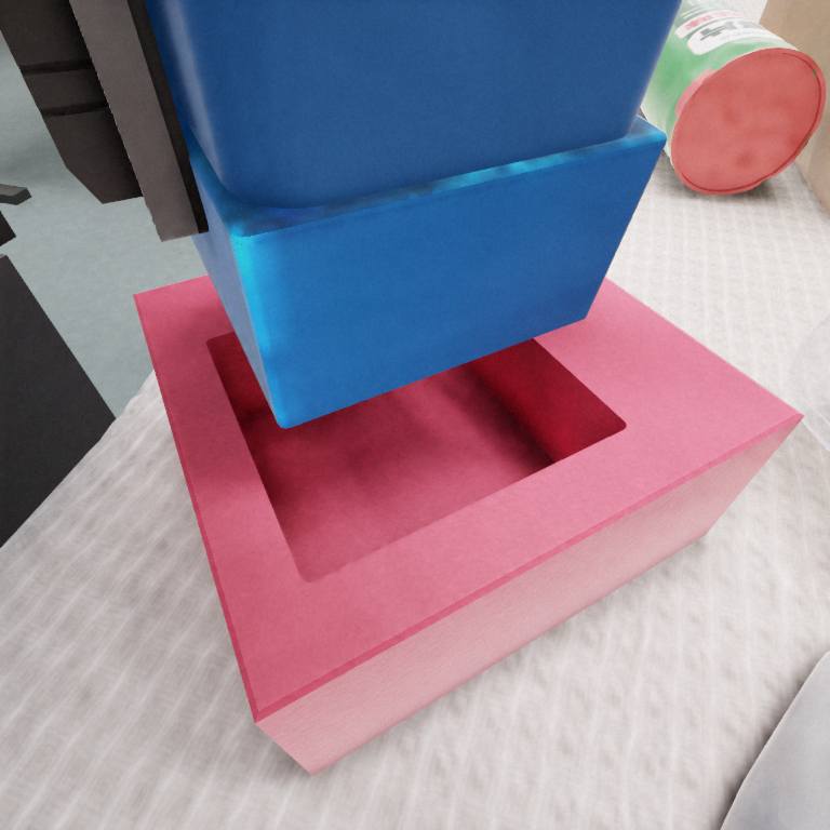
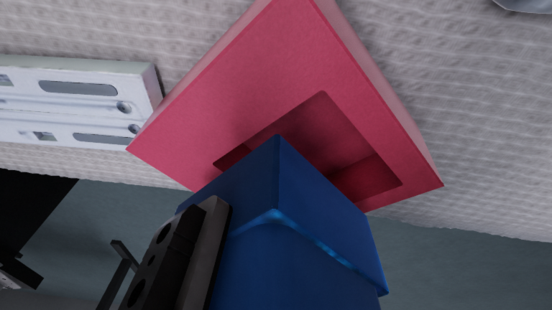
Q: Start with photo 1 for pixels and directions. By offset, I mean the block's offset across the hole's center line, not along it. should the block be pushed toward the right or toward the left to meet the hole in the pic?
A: toward the right
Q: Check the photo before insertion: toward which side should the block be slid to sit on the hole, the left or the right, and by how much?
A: The right, 3.4 mm
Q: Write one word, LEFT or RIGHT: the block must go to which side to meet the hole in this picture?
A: RIGHT
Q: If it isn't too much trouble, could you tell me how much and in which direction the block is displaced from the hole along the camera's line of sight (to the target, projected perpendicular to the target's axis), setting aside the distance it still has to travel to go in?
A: 16.9 mm away from the camera
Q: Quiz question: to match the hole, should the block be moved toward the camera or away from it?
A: Toward it
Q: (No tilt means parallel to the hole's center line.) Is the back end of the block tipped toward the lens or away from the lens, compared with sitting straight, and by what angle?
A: Toward the lens, 6°
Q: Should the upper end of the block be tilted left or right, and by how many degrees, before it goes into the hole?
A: Left, 4 degrees
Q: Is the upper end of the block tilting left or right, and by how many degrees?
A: Right, 4 degrees
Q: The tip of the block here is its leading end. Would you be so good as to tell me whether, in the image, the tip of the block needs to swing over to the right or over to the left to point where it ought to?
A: It needs to swing 4° over to the right.
